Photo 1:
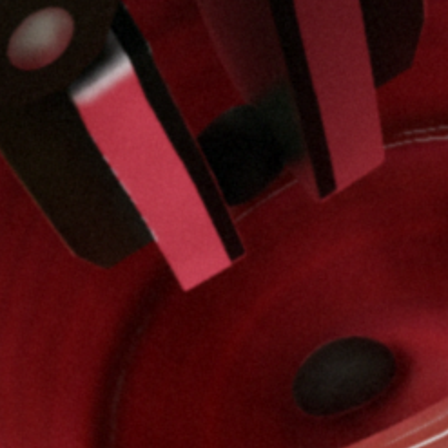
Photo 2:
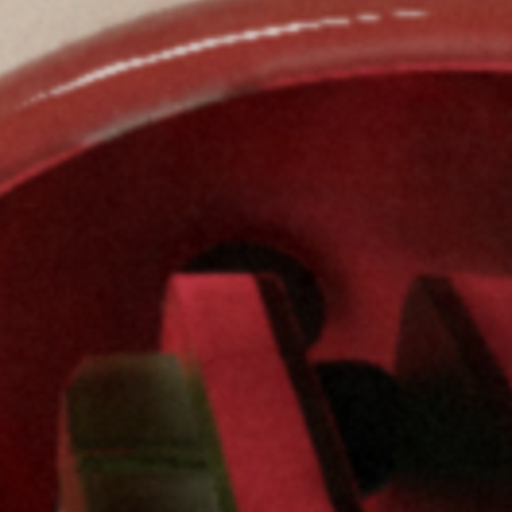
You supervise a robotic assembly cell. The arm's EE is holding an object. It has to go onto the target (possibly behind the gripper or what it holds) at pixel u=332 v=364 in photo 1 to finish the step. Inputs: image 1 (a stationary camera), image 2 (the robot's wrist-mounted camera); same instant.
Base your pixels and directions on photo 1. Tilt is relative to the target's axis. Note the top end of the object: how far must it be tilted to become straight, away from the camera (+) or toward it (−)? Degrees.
5°
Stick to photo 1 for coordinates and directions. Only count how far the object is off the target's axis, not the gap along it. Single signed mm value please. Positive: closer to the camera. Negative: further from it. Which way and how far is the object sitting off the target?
-6
